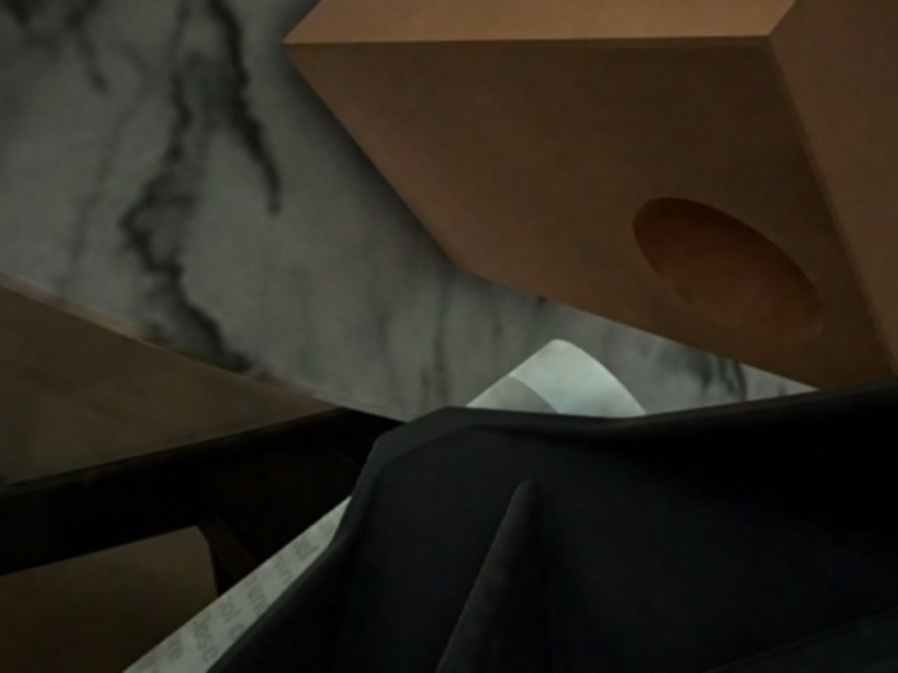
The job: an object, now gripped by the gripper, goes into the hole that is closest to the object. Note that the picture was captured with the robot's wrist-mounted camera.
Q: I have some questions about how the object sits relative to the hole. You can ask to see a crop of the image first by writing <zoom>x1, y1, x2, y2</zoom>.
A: <zoom>380, 90, 870, 580</zoom>
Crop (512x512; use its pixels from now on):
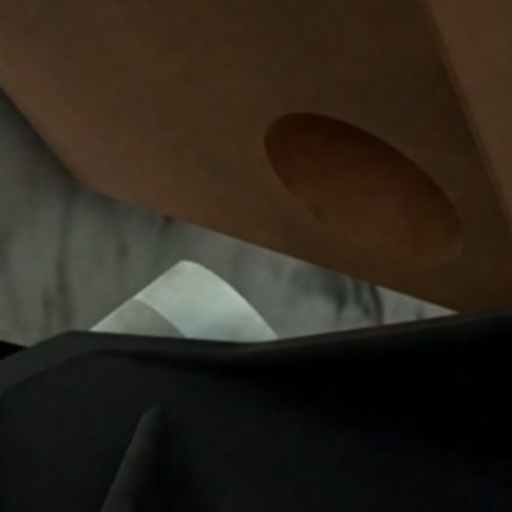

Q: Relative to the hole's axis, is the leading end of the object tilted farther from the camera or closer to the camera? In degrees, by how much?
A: farther, 2 deg

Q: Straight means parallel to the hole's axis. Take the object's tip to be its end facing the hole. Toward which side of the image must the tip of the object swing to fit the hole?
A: Left

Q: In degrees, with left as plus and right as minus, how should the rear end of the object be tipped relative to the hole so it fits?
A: -13°

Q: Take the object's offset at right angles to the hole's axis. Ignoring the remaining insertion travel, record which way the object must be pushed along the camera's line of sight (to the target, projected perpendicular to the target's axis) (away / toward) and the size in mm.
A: Toward, 7.1 mm

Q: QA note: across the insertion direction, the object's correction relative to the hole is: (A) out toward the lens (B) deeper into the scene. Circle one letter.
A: A

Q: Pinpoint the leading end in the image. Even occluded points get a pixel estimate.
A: [240, 341]

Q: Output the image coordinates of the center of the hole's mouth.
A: [358, 192]

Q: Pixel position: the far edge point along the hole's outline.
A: [330, 227]

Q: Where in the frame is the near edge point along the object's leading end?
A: [260, 316]

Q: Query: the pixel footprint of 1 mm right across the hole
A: 7.4

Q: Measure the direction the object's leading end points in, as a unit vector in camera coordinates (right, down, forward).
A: [0.79, -0.59, 0.20]

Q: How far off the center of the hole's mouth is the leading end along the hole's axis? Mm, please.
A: 25.2 mm

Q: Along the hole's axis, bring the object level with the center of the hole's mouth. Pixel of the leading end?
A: [342, 207]

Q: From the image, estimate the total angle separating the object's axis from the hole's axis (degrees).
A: 13 deg
